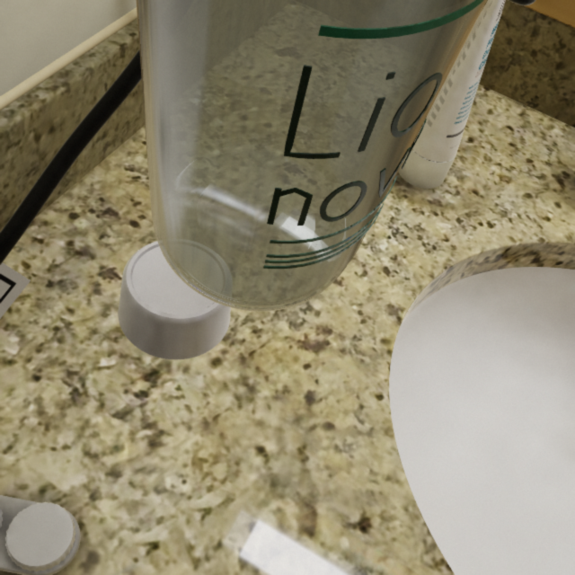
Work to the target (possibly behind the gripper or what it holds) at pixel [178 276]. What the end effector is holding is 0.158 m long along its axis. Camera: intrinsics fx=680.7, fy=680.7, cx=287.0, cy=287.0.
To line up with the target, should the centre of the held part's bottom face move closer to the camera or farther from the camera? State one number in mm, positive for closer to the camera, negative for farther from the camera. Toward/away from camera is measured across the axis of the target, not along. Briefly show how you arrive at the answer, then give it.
Leading end at (255, 223), target at (178, 276)
Gap along the axis ≈ 31.5 mm
Pushed straight on, it lands at (240, 292)
Its miss has a component of 6.5 px closer to the camera
Scale that way ≈ 2.53 px/mm
Offset = 6.5 / 2.53 = 2.6 mm
So: -2.6
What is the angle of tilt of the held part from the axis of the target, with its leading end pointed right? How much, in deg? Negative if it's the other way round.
1
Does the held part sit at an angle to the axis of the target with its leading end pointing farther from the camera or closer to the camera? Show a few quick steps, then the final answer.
If it were straight, the held part would be seen about 44° from end-on
It's seen about 32° from end-on
Its upper end leans 44 - 32 = 12° closer to the camera, so its leading end points farther from the camera
So: farther
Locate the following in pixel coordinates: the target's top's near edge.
(170, 319)
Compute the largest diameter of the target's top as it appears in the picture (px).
109
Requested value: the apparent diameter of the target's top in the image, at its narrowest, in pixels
83
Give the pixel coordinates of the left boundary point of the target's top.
(124, 268)
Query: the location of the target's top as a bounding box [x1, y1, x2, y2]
[123, 236, 231, 320]
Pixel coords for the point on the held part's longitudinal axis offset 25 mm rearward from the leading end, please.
(266, 169)
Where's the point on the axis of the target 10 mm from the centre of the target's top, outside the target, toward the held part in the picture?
(180, 255)
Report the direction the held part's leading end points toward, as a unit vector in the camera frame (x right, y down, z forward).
[-0.15, 0.44, 0.88]
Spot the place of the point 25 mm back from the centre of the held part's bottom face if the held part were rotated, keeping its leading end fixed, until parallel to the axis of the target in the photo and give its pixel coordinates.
(270, 154)
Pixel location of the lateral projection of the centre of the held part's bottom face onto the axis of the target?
(185, 205)
